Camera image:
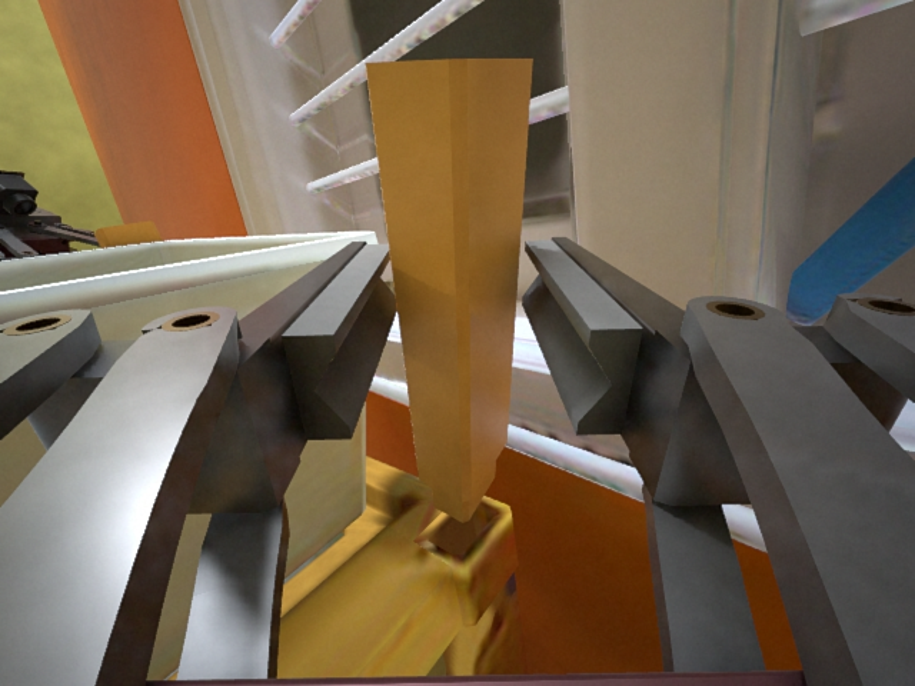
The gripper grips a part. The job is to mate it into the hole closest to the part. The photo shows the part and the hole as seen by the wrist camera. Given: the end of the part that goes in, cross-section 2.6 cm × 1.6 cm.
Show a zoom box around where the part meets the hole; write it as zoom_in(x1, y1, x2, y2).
zoom_in(240, 190, 610, 560)
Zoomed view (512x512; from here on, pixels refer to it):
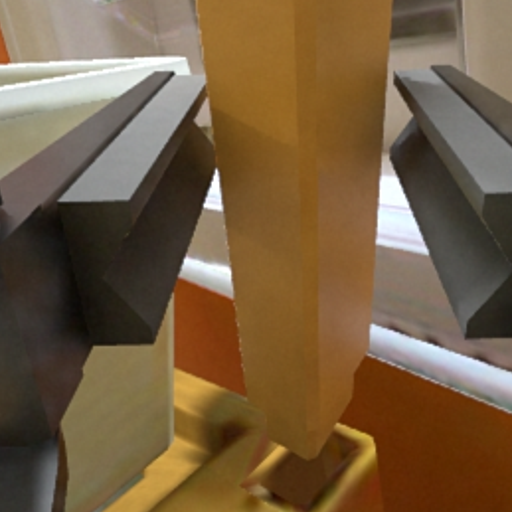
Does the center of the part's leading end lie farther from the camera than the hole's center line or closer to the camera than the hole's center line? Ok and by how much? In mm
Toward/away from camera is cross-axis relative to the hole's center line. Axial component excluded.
5.4 mm farther
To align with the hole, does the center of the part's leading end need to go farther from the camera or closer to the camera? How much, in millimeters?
5.4 mm closer
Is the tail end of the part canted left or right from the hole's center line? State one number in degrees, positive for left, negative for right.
-5
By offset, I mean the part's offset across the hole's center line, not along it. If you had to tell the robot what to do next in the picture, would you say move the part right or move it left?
I'd say move it left.
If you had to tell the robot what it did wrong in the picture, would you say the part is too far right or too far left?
I'd say it's too far right.
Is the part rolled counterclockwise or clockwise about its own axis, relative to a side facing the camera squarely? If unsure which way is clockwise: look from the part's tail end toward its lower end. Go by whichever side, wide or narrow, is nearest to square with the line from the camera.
Clockwise
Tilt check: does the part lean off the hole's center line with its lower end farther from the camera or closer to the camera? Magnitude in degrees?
18° farther
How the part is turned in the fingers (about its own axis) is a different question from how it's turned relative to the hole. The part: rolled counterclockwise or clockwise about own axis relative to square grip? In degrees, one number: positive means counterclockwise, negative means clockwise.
-31
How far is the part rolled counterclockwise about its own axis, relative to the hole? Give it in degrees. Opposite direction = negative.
+7
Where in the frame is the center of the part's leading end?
(310, 413)
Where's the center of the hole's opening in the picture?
(308, 462)
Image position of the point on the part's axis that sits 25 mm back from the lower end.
(309, 355)
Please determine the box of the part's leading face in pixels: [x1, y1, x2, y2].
[263, 371, 355, 462]
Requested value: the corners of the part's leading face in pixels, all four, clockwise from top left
(309, 371), (355, 392), (312, 462), (263, 436)
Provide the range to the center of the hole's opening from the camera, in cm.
17.5 cm
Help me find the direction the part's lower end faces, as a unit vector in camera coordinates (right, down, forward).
[0.03, 0.82, 0.57]
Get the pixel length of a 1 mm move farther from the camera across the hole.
2.5
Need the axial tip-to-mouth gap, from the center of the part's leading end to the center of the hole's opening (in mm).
12.2
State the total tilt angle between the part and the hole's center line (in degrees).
19
